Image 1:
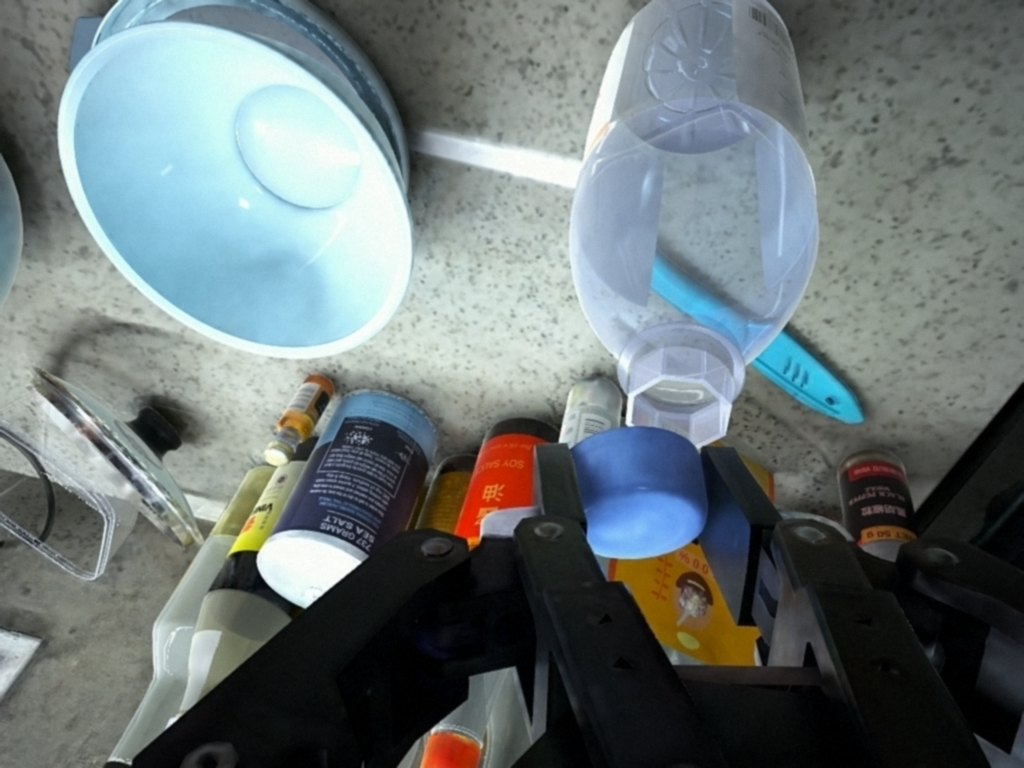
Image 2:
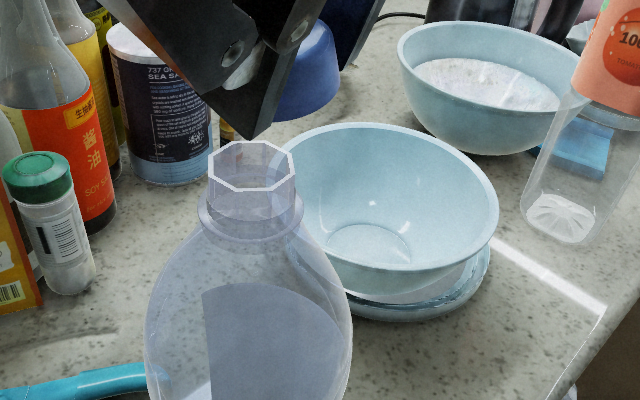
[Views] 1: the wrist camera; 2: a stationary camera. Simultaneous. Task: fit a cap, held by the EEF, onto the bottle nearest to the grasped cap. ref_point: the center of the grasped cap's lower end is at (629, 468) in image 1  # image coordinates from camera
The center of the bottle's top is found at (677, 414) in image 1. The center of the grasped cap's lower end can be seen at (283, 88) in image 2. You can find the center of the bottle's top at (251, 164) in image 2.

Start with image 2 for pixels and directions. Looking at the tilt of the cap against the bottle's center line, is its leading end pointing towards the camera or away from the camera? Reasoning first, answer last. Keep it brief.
If it were straight, the cap would be seen about 62° from end-on
It's seen about 58° from end-on
Its tail end leans 62 - 58 = 4° towards the camera, so its leading end points away from the camera
Answer: Away
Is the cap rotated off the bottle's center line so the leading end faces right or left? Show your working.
Leading end at (283, 88)
10 mm back along its center line: (276, 56)
If it were straight, that would be at (284, 54)
The difference has a component of 8.4 px left
At about 3.77 px/mm, that's 8.4 / 3.77 = 2.2 mm
Its tail end leans asin(2.2 / 10) = 13° that way, so its leading end points right
Answer: Right
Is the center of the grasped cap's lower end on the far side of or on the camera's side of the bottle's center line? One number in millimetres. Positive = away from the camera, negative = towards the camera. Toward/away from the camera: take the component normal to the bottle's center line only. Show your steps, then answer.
Image 2: leading end at (283, 88), bottle at (251, 164)
Image 1: leading end at (629, 468), bottle at (677, 414)
Let g be the gap along the axis, d the offset away from image 2's camera, and s the offset to the right in image 2
s ≈ 8.5 mm
In image 2 it looks 21.3 mm out along the axis: 0.8 g + 0.59 d - 0.02 s = 21.3
In image 1 it looks -9.9 mm across the axis (right is positive): -0.81 d - 0.59 s = -9.9
Solving: g = 22.4 mm, d = 6.0 mm
Answer: 6.0
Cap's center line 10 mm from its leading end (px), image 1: (634, 506)
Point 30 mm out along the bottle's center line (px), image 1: (671, 508)
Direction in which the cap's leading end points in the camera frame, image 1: [0.00, -0.75, 0.66]
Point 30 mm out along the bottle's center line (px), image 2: (251, 71)
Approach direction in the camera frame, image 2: [-0.08, 0.76, 0.64]
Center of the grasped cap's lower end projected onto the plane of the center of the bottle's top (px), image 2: (280, 153)
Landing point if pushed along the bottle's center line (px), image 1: (637, 402)
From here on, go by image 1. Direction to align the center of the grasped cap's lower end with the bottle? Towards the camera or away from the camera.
Away
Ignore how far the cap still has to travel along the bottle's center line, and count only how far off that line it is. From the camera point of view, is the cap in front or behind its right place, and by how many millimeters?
In front, 3.0 mm
